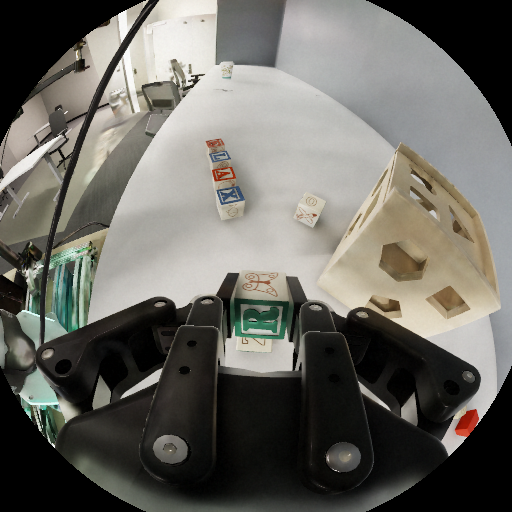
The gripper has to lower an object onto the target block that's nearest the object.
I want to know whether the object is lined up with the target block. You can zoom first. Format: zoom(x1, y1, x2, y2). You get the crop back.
zoom(200, 240, 320, 360)
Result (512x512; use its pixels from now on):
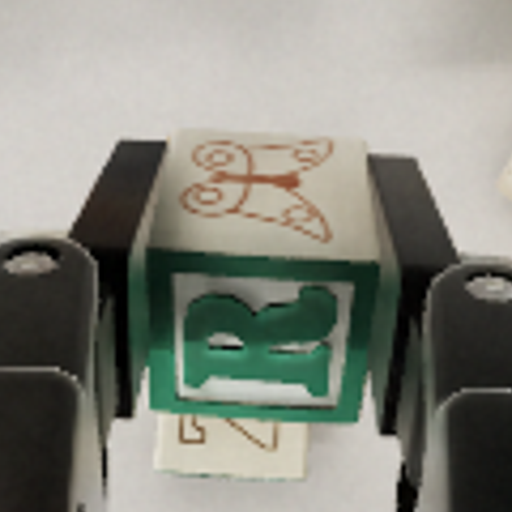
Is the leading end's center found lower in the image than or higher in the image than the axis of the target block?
Higher
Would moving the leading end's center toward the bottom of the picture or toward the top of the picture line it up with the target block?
Down
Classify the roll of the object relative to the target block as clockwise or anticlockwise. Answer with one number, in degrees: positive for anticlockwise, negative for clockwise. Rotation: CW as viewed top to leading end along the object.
-2.3
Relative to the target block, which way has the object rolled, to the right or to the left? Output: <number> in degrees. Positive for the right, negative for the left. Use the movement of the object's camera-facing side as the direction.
-2.3
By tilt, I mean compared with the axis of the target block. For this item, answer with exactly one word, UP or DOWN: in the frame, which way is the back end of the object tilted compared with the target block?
UP
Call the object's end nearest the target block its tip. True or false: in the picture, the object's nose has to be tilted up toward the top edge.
True
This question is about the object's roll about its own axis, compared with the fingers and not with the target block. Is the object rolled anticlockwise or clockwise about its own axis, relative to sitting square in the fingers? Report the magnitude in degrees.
0.7° clockwise
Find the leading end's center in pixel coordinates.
(258, 349)
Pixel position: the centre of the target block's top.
(236, 400)
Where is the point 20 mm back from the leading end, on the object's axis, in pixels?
(264, 246)
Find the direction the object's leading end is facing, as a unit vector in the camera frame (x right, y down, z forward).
[-0.03, 0.91, 0.41]
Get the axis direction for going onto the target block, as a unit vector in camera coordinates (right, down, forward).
[-0.08, 0.49, 0.87]
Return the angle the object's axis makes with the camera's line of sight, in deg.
46.0
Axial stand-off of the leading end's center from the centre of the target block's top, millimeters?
Hard to tell from nearly end-on: about 24 to 41 mm. A look from the side would settle it.
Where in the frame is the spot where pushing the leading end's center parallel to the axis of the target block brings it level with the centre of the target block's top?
(238, 380)
